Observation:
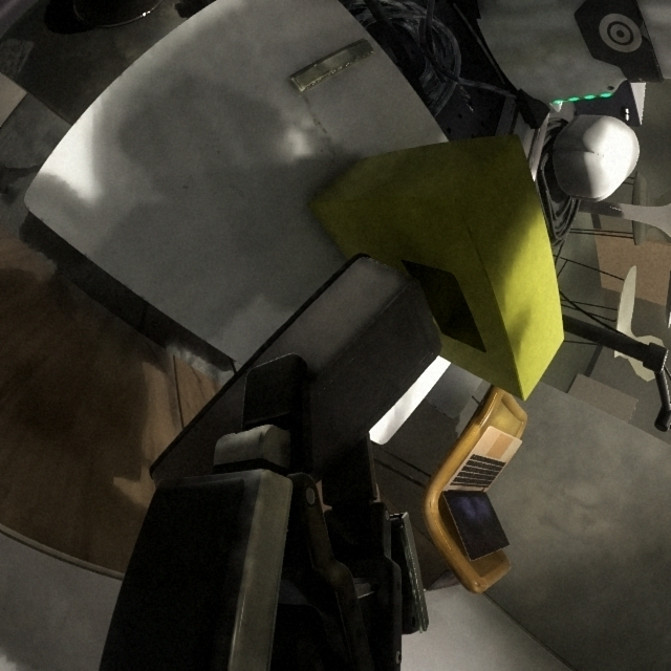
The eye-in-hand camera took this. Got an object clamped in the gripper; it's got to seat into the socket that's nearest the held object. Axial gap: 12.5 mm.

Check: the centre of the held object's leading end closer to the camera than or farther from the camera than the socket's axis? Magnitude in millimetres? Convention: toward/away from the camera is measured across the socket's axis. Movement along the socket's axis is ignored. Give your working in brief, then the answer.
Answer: Leading end at (408, 299), socket at (447, 308)
Gap along the axis ≈ 12.5 mm
Pushed straight in, it lands at (426, 278)
Its miss has a component of 8.6 px closer to the camera
Scale that way ≈ 0.95 px/mm
Offset = 8.6 / 0.95 = 9.1 mm
=> 9.1 mm closer

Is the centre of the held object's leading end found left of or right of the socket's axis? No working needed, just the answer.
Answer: Left

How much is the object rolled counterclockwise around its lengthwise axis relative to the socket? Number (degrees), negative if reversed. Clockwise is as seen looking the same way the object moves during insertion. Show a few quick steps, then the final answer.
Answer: Across its leading end, its midline runs from (385, 286) to (435, 313)
Matched to the socket, that would run from (387, 291) to (432, 308)
So it's rolled about 12° clockwise
=> -12

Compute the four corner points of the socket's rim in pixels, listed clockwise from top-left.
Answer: (400, 259), (452, 270), (487, 354), (442, 334)

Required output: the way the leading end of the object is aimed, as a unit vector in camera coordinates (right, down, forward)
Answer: [0.69, -0.71, 0.11]

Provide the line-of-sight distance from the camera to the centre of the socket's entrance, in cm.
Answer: 14.8 cm
